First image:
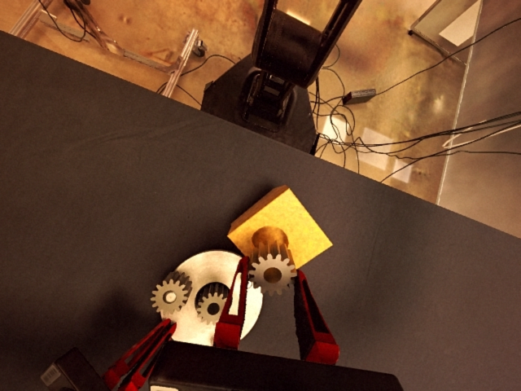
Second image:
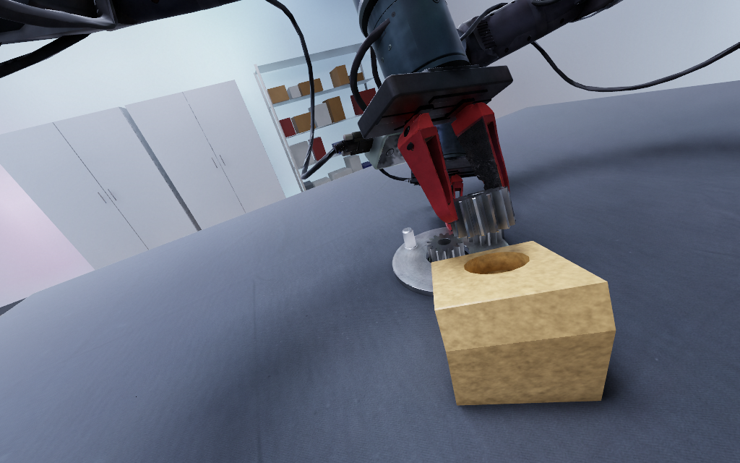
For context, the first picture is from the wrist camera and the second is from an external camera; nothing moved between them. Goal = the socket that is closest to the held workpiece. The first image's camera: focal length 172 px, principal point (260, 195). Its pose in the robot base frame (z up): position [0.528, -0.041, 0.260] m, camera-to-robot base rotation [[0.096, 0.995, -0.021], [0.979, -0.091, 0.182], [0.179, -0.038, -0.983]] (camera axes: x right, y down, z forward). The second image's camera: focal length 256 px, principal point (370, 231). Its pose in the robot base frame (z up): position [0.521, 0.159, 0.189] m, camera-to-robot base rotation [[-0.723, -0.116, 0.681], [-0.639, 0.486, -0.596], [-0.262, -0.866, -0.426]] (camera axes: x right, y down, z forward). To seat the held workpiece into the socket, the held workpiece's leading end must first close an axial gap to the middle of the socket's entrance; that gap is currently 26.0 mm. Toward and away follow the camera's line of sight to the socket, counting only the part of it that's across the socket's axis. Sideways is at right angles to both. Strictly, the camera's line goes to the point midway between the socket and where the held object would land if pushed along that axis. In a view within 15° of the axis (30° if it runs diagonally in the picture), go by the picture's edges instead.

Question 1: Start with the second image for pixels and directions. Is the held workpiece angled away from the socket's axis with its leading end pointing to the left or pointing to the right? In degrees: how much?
1 degree right

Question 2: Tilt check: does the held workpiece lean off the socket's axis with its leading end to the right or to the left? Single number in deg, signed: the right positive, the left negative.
1
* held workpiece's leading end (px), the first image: (271, 258)
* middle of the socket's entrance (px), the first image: (269, 243)
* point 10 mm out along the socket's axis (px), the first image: (270, 248)
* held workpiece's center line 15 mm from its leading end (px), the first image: (271, 267)
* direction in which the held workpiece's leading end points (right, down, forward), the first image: [0.01, -0.22, 0.98]
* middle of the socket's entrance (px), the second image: (494, 262)
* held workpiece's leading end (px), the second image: (483, 228)
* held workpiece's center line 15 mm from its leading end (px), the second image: (478, 208)
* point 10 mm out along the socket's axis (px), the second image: (491, 249)
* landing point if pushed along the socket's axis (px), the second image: (491, 262)
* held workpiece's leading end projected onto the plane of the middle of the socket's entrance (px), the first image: (270, 245)
